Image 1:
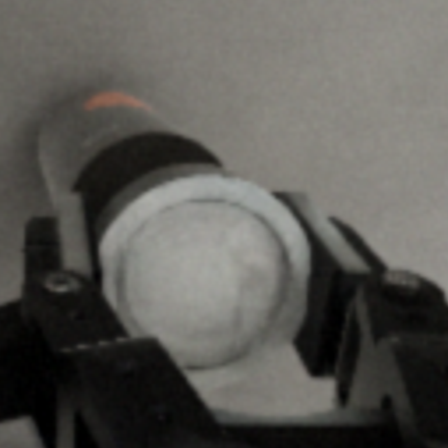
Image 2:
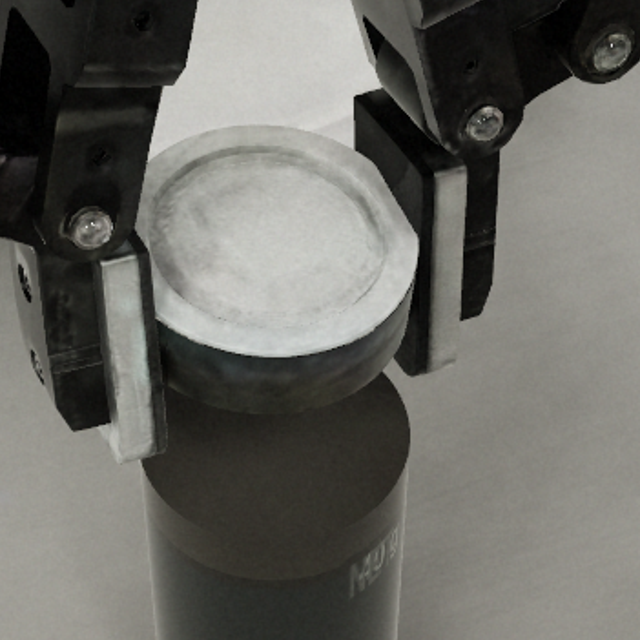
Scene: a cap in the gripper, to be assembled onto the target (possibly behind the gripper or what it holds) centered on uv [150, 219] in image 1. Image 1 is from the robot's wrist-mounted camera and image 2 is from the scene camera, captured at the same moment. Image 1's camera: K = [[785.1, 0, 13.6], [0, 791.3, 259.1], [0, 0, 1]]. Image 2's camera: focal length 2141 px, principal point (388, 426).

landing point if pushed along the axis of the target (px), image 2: (263, 429)
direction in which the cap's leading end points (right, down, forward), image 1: [0.02, -0.27, 0.96]
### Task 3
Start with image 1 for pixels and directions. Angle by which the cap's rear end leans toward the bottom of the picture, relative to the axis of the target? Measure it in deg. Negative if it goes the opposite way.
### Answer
-3
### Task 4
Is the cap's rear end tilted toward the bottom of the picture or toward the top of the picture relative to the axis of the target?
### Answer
up
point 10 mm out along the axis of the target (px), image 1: (160, 232)
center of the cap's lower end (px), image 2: (261, 296)
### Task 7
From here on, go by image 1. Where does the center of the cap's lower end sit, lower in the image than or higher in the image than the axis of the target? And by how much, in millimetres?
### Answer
1 mm lower
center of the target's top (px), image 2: (274, 432)
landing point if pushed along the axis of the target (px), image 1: (156, 224)
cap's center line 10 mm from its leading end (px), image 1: (198, 282)
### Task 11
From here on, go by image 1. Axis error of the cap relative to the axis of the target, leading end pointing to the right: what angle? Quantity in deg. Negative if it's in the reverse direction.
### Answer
3
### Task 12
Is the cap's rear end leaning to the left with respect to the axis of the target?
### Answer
yes
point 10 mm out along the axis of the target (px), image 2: (274, 389)
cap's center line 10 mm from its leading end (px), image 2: (266, 248)
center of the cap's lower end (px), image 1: (187, 266)
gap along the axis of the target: 29 mm
